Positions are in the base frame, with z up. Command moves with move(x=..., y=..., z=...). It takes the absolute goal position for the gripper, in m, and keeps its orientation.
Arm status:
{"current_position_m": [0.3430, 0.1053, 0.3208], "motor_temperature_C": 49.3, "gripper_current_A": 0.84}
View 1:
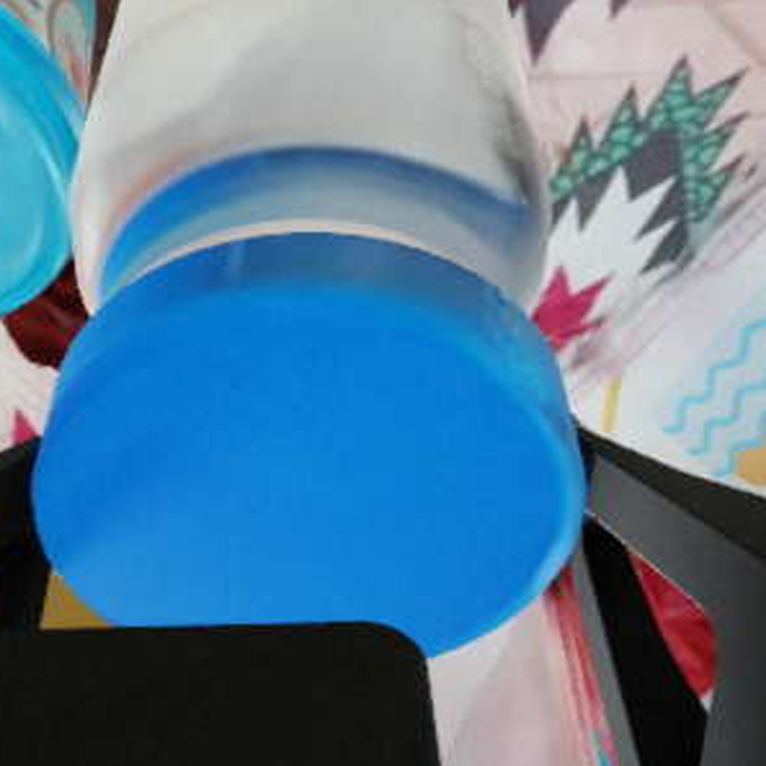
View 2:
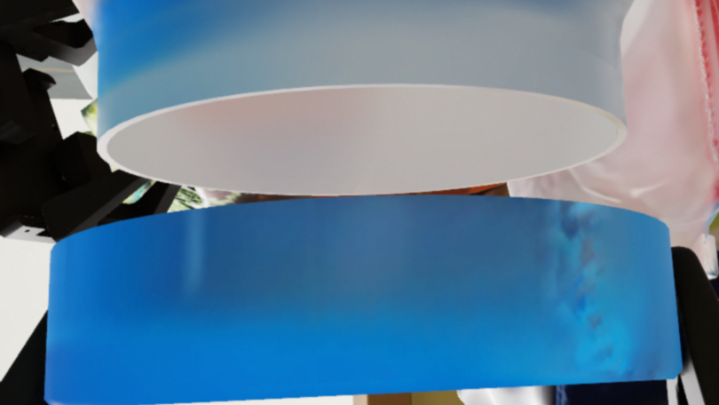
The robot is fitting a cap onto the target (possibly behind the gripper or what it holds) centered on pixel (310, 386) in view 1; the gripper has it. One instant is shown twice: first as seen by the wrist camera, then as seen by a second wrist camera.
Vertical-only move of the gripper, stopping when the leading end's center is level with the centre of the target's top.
move(x=0.3430, y=0.1053, z=0.3060)

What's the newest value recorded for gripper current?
0.84 A

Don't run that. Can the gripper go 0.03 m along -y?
move(x=0.3430, y=0.0753, z=0.3208)
